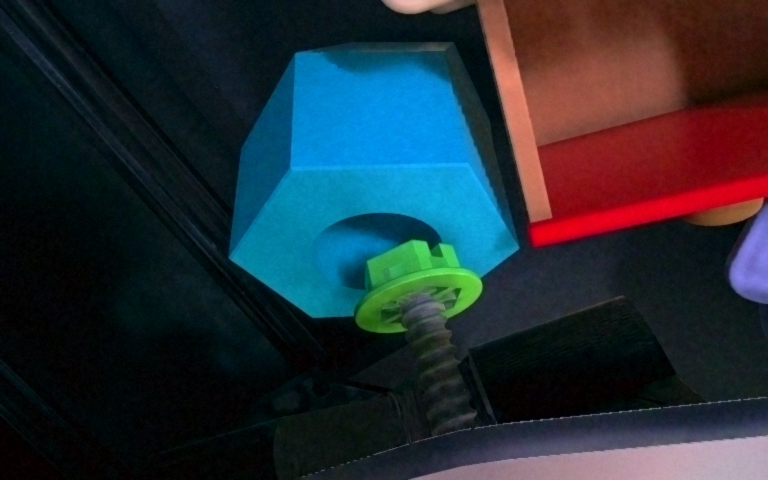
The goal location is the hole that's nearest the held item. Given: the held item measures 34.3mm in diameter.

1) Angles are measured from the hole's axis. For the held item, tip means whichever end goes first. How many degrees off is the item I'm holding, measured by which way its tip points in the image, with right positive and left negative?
-10°
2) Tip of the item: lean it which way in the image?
Right
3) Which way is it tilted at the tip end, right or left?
left
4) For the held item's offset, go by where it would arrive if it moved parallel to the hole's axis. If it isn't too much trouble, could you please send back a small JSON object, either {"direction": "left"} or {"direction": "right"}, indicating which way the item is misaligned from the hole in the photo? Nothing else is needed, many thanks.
{"direction": "right"}
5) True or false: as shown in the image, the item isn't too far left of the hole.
True
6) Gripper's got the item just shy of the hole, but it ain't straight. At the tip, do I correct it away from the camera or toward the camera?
Away
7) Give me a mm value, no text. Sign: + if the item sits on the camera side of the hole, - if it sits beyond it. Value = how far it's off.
1
